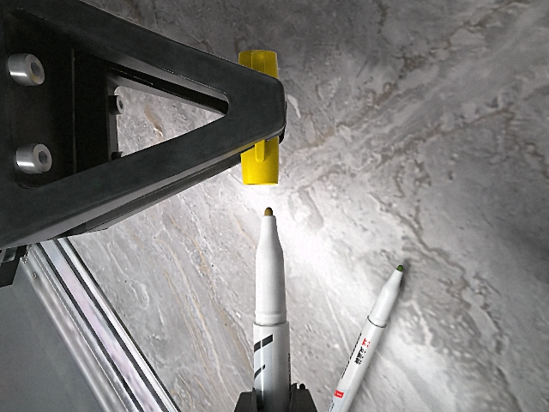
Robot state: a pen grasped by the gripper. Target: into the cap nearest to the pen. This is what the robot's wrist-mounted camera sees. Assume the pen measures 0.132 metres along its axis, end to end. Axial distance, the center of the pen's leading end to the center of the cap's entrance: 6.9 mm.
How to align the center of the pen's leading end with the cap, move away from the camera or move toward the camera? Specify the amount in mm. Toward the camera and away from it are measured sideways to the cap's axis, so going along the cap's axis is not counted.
Hard to tell from this view: probably between 1.0 mm away and 30.0 mm away. A closer look or another angle would help.

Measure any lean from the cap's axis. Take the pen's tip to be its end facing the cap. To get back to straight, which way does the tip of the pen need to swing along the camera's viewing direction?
Toward the camera

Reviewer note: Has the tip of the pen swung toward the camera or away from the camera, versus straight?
The tip has swung 9° away from the camera.
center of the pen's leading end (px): (268,206)
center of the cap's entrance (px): (260,184)
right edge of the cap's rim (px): (276,183)
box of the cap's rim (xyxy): [245, 183, 276, 184]
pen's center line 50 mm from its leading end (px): (272,389)
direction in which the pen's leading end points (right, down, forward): [-0.03, -0.99, 0.14]
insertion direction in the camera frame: [-0.02, -1.00, -0.02]
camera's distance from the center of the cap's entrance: 10.4 cm
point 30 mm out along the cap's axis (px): (263,280)
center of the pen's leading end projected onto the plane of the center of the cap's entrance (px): (268,183)
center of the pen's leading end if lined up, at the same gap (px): (261,206)
